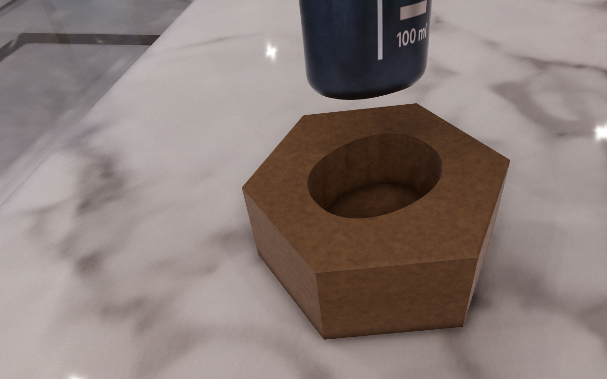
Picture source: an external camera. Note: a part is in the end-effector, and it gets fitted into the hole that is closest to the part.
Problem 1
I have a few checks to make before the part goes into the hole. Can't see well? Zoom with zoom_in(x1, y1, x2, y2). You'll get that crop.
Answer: zoom_in(260, 0, 590, 330)
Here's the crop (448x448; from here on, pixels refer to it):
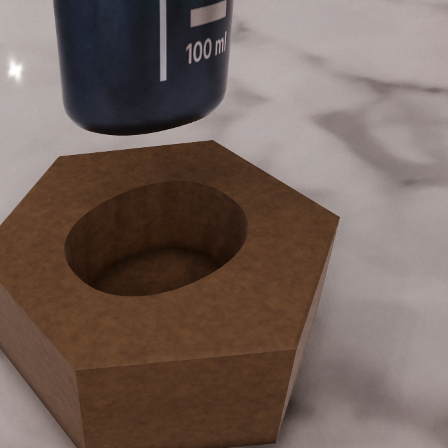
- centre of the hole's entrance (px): x=156, y=233
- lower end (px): x=144, y=112
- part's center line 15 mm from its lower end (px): x=145, y=45
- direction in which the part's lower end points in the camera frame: [0.05, 0.84, 0.53]
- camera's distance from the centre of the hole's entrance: 15.1 cm
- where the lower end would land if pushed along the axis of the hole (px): x=145, y=184
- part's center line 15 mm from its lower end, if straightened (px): x=143, y=49
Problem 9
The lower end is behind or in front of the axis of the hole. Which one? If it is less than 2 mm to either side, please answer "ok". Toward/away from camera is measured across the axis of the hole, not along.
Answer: behind
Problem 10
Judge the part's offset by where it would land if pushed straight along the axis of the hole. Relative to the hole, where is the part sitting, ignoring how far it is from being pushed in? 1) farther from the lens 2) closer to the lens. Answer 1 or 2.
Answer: 1
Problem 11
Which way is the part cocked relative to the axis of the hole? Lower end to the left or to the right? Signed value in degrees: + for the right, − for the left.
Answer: -1.5
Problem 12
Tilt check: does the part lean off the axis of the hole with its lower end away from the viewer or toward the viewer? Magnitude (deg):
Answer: 10.5° toward
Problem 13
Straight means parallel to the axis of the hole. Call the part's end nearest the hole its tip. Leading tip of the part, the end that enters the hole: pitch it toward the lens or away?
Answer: Away
